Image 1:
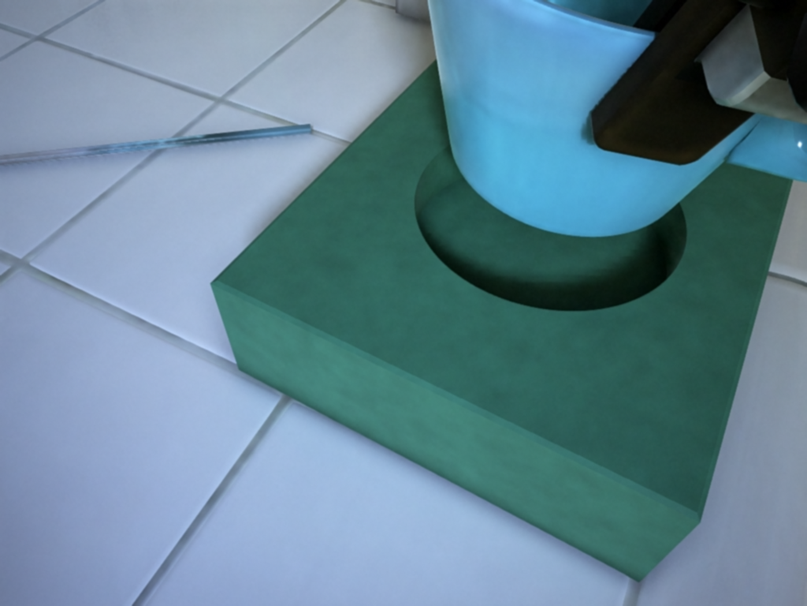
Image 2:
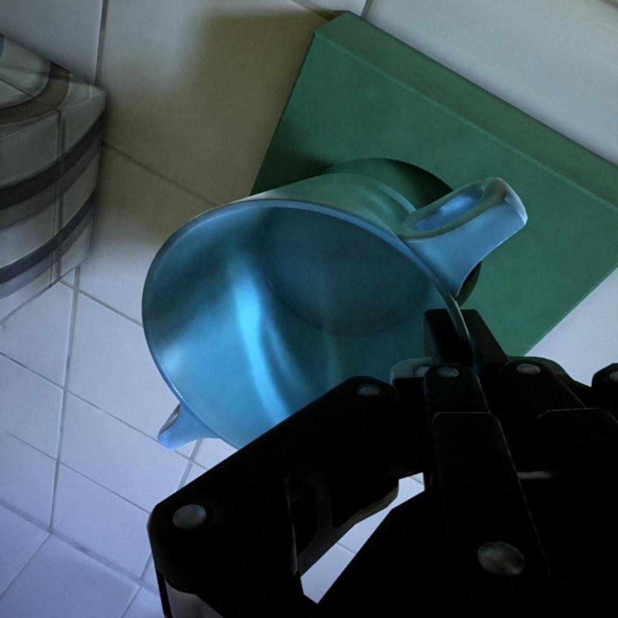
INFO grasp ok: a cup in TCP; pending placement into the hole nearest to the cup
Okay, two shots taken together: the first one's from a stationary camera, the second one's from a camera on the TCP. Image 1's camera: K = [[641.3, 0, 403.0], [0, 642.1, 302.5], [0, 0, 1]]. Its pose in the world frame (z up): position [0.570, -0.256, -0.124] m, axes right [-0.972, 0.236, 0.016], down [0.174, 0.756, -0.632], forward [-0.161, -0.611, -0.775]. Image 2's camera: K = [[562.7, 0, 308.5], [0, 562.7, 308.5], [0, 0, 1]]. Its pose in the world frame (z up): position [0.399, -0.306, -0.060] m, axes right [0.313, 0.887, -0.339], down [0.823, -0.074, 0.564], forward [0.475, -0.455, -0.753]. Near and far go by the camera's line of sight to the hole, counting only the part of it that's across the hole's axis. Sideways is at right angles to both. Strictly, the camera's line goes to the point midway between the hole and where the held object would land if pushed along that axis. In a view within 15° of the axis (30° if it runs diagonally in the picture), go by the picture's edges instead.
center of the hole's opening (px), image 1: (548, 205)
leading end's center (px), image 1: (565, 151)
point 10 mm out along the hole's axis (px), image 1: (555, 178)
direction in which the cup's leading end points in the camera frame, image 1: [-0.06, 0.57, 0.82]
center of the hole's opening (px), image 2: (379, 252)
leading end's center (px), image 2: (345, 255)
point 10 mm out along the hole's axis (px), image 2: (372, 265)
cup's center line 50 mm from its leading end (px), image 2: (309, 330)
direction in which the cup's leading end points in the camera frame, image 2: [0.27, -0.54, 0.80]
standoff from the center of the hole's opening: 11.5 mm
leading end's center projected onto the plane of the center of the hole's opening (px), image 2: (353, 241)
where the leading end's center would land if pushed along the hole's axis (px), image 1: (557, 182)
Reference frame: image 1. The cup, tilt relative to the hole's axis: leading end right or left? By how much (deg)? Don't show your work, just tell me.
left, 4 degrees
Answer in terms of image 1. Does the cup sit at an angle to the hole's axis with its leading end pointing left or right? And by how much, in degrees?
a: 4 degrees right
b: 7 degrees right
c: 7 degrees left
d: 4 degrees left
d
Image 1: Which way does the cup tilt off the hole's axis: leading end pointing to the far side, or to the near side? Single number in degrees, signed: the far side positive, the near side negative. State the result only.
3
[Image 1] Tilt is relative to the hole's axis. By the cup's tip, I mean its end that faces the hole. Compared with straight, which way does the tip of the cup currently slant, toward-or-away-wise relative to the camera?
Away from the camera
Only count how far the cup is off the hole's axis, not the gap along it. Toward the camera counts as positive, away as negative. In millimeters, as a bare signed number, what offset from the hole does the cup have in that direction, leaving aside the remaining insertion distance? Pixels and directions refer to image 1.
-10.8
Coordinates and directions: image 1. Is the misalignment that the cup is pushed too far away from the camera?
Yes
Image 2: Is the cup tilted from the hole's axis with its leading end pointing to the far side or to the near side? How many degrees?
far side, 4 degrees
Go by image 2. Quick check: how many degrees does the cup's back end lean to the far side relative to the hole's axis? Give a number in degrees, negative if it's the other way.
-4
